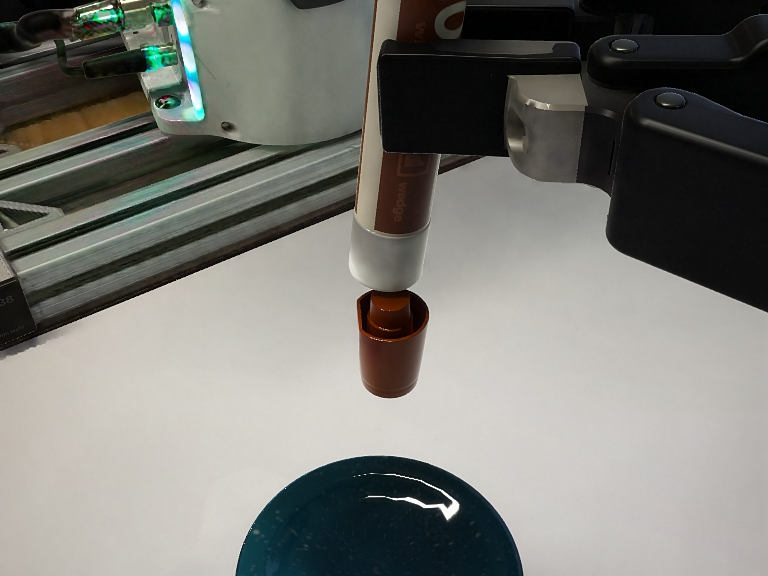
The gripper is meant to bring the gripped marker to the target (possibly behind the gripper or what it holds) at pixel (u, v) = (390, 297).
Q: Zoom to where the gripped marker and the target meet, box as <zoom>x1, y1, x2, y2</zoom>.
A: <zoom>310, 140, 520, 350</zoom>
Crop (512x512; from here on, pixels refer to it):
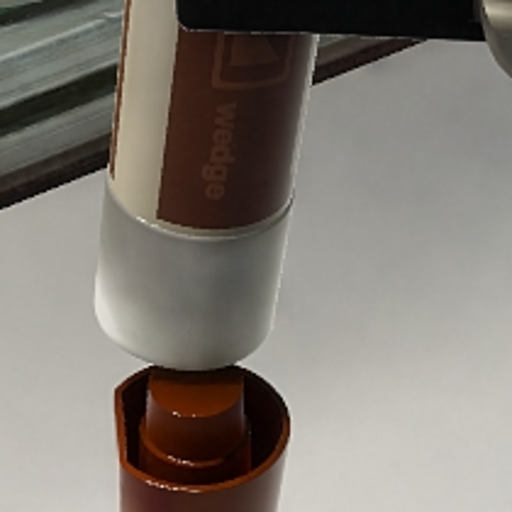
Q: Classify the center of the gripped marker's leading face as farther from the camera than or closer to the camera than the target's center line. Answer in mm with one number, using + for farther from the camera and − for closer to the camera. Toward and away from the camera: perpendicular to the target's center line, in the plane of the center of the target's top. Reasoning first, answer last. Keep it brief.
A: Leading end at (183, 310), target at (196, 383)
Gap along the axis ≈ 1.4 mm
Pushed straight on, it lands at (183, 321)
Its miss has a component of 62.3 px farther from the camera
Scale that way ≈ 6.95 px/mm
Offset = 62.3 / 6.95 = 9.0 mm
Answer: +9.0
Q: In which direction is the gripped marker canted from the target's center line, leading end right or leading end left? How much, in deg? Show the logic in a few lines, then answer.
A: Leading end at (183, 310)
20 mm back along its center line: (205, 148)
If it were straight, that would be at (183, 149)
The difference has a component of 21.0 px right
At about 10.79 px/mm, that's 21.0 / 10.79 = 1.9 mm
Its back end leans asin(1.9 / 20) = 5° that way, so its leading end points left
Answer: Left, 5 degrees
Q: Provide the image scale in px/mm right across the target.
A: 10.4
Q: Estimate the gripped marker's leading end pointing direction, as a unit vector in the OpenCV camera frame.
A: [-0.10, 0.74, 0.67]
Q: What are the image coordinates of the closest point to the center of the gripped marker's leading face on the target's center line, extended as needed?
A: (196, 373)
